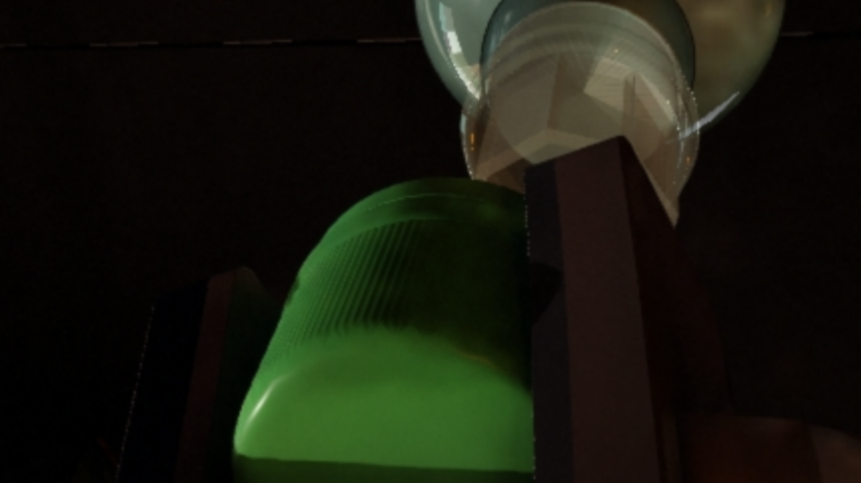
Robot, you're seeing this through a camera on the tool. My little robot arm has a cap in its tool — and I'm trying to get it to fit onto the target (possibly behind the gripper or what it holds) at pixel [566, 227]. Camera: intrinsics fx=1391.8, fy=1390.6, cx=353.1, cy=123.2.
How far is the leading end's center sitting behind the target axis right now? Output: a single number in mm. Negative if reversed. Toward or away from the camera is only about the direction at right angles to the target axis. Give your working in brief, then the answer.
Leading end at [457, 316], target at [566, 227]
Gap along the axis ≈ 22.9 mm
Pushed straight on, it lands at [488, 186]
Its miss has a component of 26.0 px toward the viewer
Scale that way ≈ 9.39 px/mm
Offset = 26.0 / 9.39 = 2.8 mm
Answer: -2.8
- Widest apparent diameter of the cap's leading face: 315 px
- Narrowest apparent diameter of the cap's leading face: 266 px
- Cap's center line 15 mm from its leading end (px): [429, 428]
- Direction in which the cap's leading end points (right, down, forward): [0.19, -0.40, 0.90]
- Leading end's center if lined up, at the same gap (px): [549, 364]
